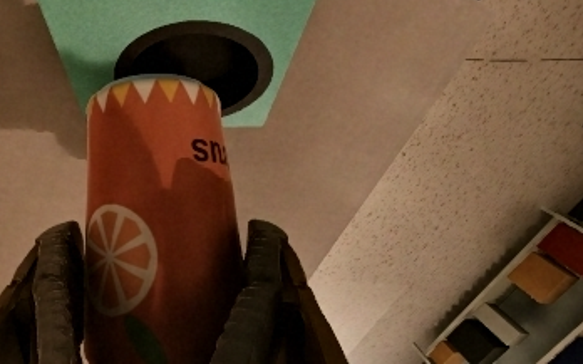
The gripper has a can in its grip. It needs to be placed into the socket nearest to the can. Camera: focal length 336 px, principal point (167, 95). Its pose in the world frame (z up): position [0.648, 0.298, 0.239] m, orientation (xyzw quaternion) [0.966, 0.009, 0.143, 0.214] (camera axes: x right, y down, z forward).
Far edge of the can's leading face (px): (155, 113)
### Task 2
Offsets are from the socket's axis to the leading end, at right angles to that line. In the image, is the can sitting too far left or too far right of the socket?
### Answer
Left
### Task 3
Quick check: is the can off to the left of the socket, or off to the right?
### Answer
It's off to the left.
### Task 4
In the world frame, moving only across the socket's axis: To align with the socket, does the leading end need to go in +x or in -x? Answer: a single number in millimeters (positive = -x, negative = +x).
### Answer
-20.5
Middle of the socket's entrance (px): (193, 80)
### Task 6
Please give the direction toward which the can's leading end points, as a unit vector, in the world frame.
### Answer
[0.07, 0.68, -0.73]
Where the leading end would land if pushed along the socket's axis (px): (153, 81)
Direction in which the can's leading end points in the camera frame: [-0.08, -0.92, 0.38]
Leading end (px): (152, 95)
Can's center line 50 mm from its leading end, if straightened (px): (150, 188)
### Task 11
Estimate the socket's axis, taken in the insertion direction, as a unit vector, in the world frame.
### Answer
[0.20, 0.49, -0.85]
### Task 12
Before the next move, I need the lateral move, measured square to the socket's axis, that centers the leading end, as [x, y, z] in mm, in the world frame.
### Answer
[20.5, 2.2, 6.1]
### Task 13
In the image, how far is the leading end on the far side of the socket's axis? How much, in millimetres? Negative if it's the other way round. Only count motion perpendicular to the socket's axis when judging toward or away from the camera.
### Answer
+0.1
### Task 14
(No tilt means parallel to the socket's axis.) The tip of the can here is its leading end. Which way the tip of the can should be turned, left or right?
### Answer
It should be turned to the right.
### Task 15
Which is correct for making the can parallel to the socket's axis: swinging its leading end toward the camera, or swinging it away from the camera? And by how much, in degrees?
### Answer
Away, 14°
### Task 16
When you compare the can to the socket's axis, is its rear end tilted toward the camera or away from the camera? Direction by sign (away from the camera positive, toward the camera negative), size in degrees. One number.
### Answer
+14
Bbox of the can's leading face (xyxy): [97, 71, 206, 113]
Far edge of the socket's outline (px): (191, 115)
